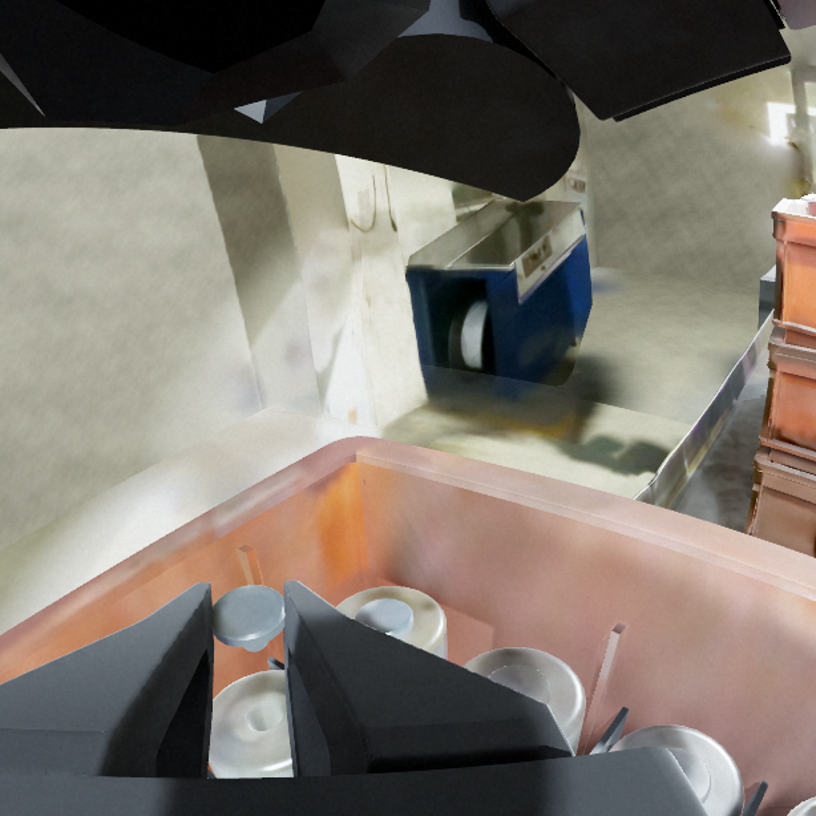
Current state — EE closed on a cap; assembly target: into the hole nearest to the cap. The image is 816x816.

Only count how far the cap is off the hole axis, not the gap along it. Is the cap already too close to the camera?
Yes

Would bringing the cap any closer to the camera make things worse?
Yes

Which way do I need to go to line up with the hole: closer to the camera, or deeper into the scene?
Deeper into the scene.

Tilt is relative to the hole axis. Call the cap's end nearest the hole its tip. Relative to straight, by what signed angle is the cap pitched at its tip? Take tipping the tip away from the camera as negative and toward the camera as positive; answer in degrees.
-6°

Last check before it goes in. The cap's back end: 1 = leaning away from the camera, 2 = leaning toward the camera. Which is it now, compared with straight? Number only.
2

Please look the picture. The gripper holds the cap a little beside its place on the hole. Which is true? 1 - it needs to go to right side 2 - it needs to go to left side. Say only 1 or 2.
2

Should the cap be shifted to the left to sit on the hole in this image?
Yes

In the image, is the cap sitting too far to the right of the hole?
Yes
